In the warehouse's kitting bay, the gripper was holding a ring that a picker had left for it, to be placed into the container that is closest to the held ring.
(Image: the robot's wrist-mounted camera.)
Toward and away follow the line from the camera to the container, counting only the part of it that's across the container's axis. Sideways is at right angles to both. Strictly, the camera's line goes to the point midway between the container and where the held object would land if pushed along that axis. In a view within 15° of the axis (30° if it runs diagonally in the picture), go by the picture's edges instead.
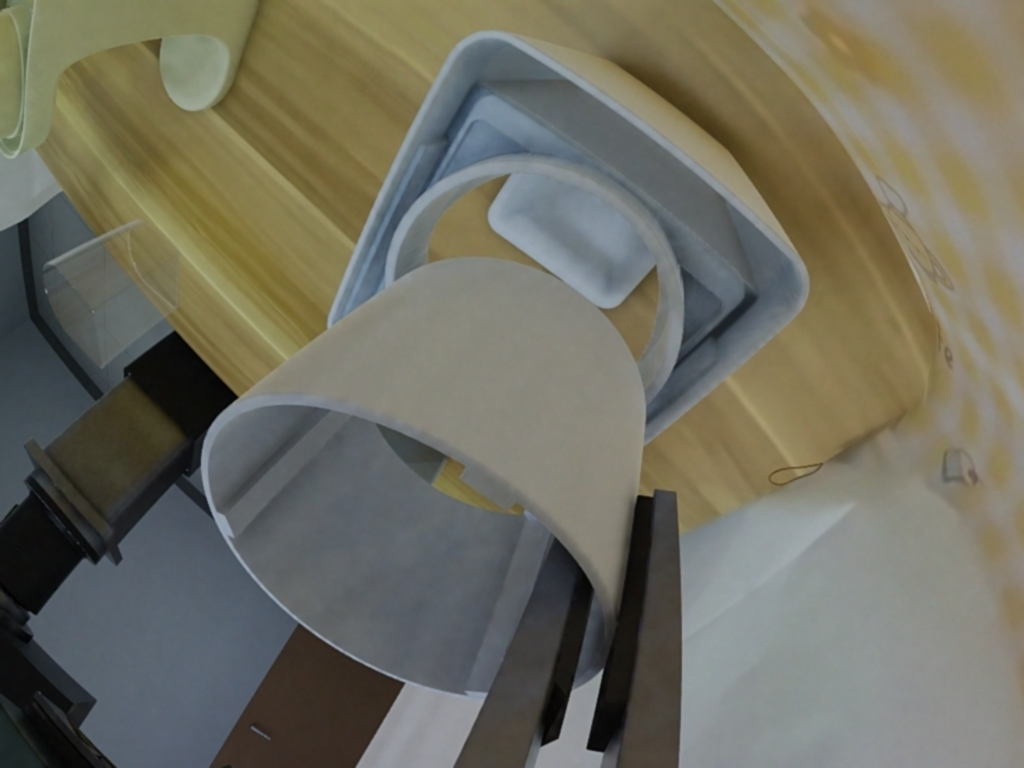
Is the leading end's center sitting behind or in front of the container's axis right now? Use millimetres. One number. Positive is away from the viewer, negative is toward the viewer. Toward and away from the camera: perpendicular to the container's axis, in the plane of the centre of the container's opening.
+22.1

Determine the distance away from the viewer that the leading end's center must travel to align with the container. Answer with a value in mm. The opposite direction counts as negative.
-22.1

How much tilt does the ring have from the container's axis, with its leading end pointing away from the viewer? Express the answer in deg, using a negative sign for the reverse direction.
+5

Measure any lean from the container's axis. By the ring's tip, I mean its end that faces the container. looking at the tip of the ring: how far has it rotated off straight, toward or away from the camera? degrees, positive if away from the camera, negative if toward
+5°

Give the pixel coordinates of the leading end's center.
(489, 407)

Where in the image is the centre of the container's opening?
(527, 312)

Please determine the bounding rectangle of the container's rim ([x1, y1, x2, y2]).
[324, 22, 818, 506]

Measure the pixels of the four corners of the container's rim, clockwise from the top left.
(475, 22), (818, 287), (558, 506), (324, 340)

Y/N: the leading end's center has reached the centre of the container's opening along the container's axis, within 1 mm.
no

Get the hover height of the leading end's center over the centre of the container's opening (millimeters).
15.3

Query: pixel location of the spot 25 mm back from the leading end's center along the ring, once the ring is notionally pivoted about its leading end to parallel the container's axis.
(452, 471)

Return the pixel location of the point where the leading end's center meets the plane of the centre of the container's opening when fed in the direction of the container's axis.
(506, 376)
